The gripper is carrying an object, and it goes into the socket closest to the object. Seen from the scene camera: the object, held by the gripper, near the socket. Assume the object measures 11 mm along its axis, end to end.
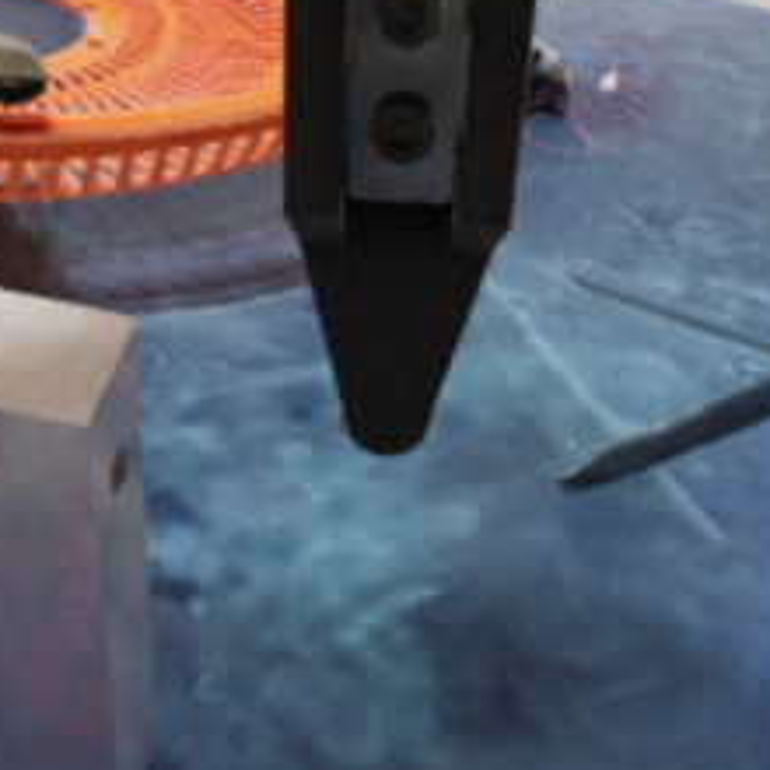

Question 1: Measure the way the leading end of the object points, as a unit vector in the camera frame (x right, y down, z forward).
[-0.97, -0.23, 0.02]
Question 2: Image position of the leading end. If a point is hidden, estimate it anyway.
(335,409)
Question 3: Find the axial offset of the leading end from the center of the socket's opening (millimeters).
21.9 mm
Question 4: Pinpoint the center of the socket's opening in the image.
(121,463)
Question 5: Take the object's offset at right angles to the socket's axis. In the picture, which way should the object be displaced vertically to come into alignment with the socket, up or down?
Down
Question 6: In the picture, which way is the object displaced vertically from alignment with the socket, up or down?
Up
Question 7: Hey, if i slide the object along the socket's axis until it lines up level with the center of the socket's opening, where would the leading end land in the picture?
(140,368)
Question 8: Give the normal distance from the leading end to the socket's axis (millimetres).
10.7 mm
